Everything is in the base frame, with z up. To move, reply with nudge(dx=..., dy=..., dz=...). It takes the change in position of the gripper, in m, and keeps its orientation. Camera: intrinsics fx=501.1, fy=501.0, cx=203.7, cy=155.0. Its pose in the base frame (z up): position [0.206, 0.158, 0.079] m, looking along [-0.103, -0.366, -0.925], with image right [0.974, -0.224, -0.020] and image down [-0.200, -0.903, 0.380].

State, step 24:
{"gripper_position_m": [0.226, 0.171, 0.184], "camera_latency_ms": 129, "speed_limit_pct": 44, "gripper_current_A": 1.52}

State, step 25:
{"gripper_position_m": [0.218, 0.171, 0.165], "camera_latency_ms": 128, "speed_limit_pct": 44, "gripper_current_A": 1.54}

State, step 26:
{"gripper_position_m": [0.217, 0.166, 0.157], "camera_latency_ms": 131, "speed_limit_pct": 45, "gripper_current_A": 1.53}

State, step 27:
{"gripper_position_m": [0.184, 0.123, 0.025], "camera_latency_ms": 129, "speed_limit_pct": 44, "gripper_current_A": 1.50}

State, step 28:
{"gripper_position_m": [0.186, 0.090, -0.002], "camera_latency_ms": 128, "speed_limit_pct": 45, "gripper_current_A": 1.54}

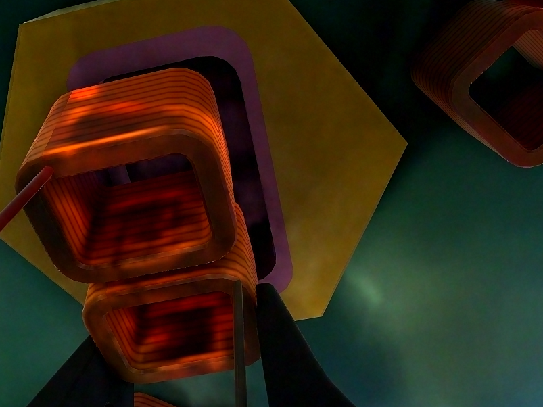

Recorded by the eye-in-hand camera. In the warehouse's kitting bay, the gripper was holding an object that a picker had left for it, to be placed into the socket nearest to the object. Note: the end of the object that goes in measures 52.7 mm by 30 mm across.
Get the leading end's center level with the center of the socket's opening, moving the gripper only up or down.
nudge(dx=0.000, dy=0.000, dz=-0.007)
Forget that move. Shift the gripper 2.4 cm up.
nudge(dx=0.000, dy=0.000, dz=0.024)
